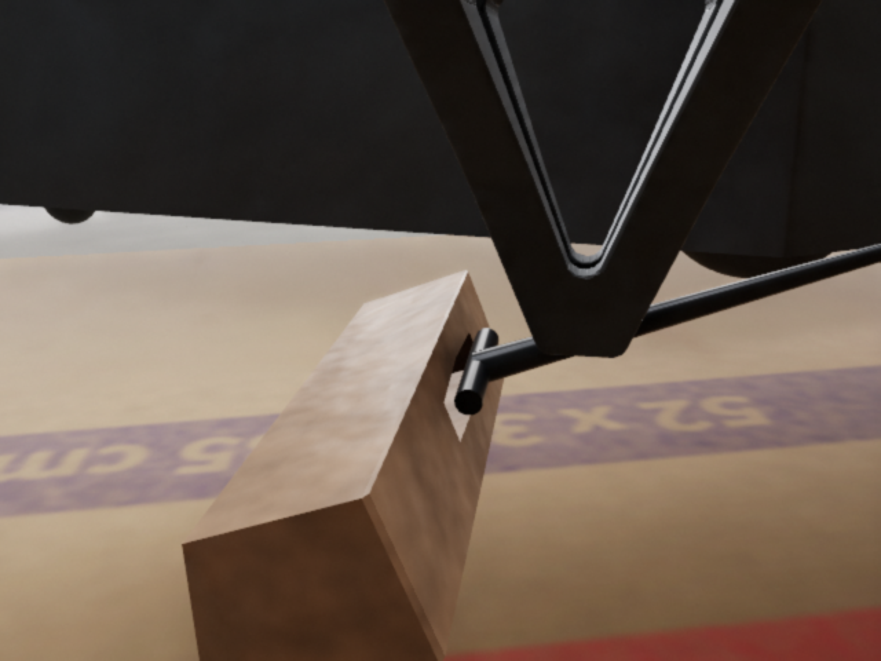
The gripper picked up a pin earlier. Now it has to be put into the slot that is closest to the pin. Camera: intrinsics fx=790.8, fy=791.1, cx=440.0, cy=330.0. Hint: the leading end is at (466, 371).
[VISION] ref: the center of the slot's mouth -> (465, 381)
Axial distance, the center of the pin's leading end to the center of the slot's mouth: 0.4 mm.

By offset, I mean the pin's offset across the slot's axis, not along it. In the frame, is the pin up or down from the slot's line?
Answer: It's up from the line in the frame.

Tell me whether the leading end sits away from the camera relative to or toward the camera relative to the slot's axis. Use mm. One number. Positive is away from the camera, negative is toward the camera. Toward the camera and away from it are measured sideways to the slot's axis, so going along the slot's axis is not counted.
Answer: 1.1
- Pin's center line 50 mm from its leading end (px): (748, 290)
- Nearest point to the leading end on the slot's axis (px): (467, 381)
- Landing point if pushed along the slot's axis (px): (464, 372)
